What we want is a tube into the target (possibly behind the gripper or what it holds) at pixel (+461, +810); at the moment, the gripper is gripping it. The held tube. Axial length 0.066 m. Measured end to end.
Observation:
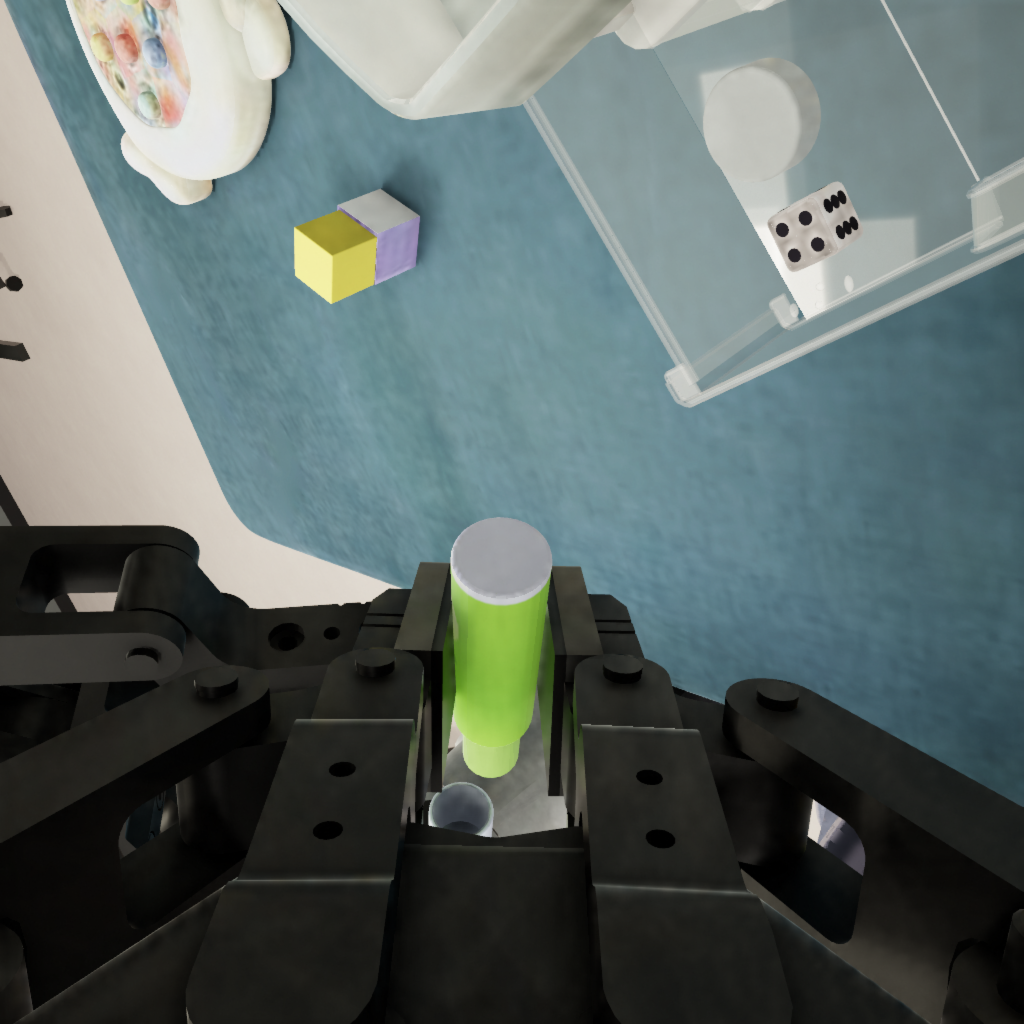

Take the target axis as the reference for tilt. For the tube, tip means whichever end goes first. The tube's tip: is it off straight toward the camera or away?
Away, by 7°.
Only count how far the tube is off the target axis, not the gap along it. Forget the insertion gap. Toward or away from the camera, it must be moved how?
Away from the camera
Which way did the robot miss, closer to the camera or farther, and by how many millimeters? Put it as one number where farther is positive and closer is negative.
-3.6 mm
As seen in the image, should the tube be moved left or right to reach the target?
Left
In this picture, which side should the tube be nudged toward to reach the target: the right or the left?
It should be nudged toward the left.
